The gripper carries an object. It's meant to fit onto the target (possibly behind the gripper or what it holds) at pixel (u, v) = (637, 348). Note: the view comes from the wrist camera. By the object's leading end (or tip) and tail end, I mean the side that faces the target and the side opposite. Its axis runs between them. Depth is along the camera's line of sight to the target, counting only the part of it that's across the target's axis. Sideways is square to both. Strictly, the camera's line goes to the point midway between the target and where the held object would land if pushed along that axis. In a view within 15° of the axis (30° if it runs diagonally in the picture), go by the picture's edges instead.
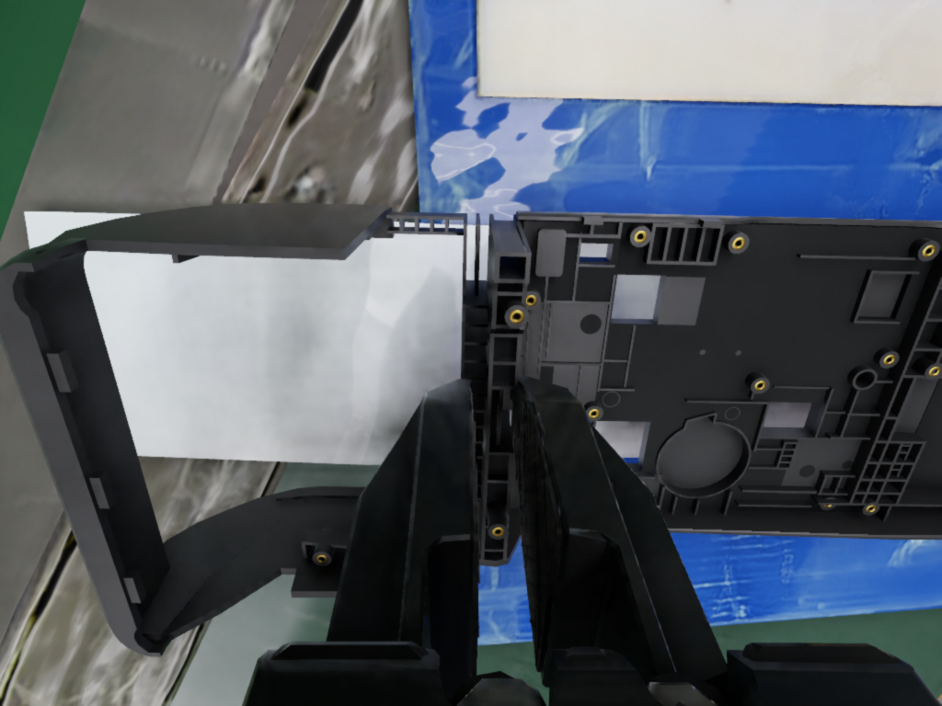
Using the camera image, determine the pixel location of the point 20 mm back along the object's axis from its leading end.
[715, 418]
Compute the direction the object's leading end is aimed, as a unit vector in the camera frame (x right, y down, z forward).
[0.00, -0.42, 0.91]
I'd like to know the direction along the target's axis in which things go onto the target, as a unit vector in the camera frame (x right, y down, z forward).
[-0.09, -0.22, 0.97]
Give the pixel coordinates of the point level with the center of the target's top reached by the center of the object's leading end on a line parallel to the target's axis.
[637, 351]
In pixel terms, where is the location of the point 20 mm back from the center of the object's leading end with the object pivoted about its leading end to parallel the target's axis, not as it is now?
[727, 400]
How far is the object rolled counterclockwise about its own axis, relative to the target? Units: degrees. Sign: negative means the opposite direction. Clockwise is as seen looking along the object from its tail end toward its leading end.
0
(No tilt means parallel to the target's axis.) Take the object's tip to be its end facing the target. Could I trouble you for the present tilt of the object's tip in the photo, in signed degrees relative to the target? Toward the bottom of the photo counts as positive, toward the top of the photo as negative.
-13°
